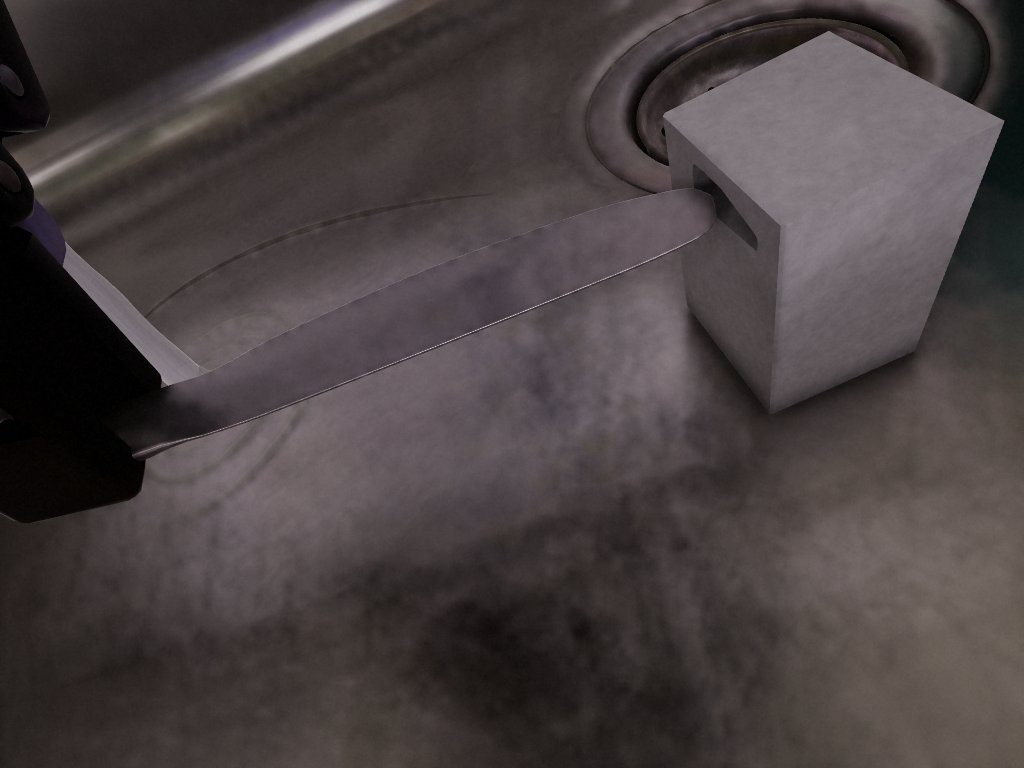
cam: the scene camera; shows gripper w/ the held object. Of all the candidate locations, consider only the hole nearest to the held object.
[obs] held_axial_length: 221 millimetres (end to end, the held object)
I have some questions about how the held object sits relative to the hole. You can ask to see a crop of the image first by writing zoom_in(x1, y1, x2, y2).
zoom_in(390, 90, 760, 460)
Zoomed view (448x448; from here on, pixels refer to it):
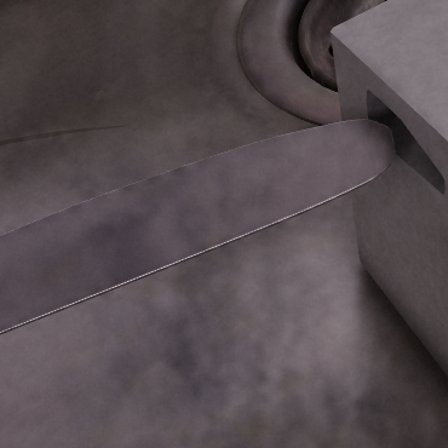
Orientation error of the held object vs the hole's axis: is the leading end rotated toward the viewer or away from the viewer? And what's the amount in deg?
toward, 1.5°
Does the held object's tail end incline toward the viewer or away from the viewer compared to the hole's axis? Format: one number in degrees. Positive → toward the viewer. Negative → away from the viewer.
-1.5
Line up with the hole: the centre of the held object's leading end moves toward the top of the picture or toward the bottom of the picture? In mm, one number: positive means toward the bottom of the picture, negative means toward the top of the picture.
2
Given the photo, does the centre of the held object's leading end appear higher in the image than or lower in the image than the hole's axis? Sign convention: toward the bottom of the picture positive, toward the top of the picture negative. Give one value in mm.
-2
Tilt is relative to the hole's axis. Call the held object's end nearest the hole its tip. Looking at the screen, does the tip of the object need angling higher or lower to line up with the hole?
Higher
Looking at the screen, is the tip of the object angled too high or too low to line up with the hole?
Too low
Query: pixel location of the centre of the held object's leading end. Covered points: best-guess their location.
[393, 133]
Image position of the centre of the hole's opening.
[403, 142]
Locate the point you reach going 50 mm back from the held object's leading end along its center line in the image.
[49, 269]
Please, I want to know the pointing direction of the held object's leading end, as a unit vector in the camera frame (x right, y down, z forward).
[0.93, -0.35, -0.10]
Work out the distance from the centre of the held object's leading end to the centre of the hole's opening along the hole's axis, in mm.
0 mm
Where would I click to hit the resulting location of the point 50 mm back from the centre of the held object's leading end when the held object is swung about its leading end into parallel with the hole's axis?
[59, 294]
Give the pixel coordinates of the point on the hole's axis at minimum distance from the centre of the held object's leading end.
[400, 144]
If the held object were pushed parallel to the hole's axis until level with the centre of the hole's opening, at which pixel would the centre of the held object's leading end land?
[396, 131]
